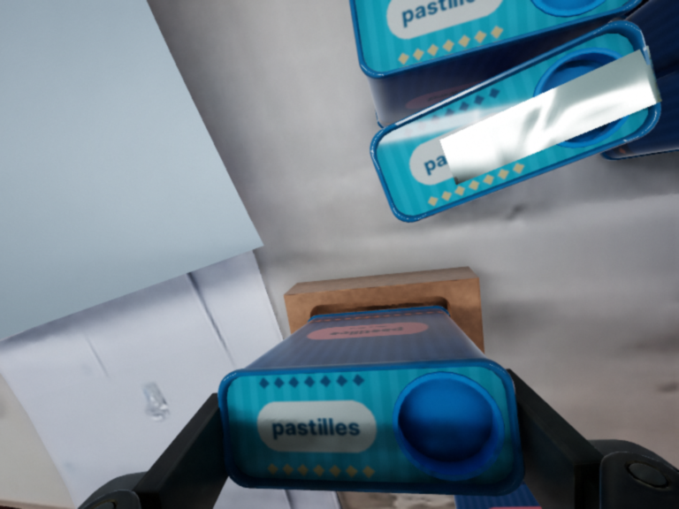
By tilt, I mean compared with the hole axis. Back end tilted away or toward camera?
toward
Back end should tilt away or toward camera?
away
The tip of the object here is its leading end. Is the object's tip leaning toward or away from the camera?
It's leaning away from the camera.
